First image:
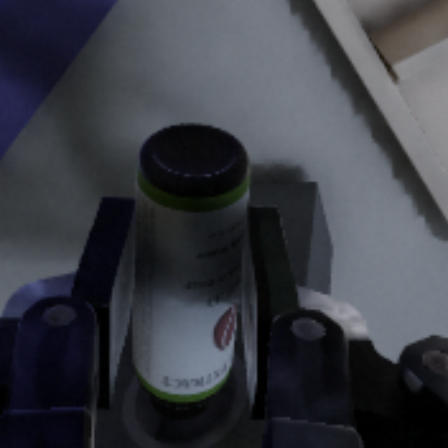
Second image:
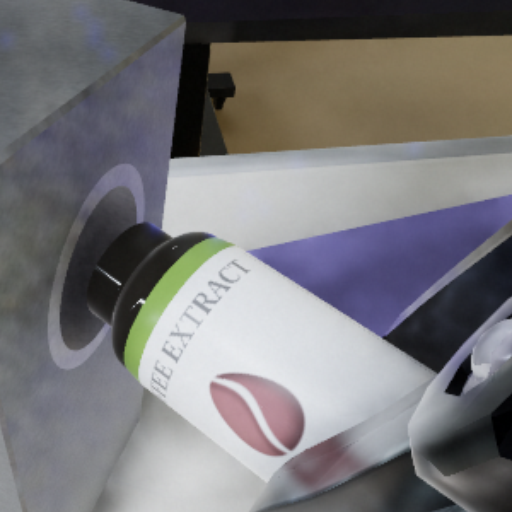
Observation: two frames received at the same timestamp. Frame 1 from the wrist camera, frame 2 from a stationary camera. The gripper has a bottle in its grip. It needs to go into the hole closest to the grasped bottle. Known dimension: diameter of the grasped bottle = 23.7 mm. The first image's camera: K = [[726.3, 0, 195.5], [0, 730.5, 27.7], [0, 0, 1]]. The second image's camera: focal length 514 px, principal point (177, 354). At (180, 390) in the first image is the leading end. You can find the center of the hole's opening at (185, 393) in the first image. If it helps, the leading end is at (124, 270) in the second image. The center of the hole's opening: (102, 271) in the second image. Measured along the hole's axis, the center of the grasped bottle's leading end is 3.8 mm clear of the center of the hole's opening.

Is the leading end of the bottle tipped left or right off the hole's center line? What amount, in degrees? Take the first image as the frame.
Left, 16.8 deg

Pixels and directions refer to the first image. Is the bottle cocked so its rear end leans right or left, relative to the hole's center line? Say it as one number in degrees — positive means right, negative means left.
16.8

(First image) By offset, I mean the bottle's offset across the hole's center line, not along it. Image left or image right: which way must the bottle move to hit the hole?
Image right

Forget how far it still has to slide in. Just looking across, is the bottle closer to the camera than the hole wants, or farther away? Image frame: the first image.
closer

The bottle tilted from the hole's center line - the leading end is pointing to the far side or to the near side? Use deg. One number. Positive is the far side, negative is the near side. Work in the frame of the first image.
6.3

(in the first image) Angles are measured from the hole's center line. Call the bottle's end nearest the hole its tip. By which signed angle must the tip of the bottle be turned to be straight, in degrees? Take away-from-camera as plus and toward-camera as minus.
-6.3°

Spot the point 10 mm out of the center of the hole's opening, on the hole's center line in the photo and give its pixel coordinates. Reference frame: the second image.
(162, 292)

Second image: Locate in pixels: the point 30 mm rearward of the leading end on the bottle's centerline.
(290, 388)

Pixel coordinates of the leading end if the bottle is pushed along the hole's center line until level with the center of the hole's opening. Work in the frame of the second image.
(101, 262)

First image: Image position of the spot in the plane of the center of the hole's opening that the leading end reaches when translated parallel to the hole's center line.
(184, 400)

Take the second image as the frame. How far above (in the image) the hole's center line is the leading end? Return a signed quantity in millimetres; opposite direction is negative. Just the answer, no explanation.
1

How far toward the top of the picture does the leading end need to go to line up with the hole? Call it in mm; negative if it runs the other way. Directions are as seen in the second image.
-1
